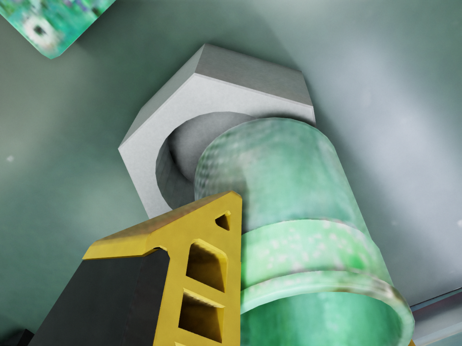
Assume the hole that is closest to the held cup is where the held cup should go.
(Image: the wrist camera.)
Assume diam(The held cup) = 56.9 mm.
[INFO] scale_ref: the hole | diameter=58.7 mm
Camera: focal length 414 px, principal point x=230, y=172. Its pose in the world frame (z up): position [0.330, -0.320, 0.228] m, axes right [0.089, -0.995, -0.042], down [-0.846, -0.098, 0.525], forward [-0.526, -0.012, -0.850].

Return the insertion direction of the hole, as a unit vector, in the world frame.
[0.00, 0.00, -1.00]
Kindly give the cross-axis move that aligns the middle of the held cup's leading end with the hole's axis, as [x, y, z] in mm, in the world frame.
[-5.6, 15.7, 0.0]
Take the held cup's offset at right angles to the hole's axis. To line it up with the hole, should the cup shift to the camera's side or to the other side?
the other side
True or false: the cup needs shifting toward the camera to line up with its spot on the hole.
False
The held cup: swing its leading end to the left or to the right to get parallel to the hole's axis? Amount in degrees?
7 degrees right
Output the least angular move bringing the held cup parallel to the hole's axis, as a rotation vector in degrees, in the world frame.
[-8, 7, 0]
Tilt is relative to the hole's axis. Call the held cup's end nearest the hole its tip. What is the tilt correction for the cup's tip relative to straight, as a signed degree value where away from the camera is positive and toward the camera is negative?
+7°
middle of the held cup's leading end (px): x=266, y=177
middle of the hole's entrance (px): x=226, y=177
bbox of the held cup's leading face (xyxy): [193, 115, 337, 227]
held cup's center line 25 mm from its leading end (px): x=276, y=223
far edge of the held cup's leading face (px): x=262, y=228
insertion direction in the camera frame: [0.04, -0.52, 0.85]
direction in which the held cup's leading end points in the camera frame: [-0.08, -0.63, 0.78]
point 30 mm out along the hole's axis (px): x=221, y=222
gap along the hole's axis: 6.4 mm
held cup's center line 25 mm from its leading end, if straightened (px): x=268, y=216
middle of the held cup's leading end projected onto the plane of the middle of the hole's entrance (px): x=265, y=169
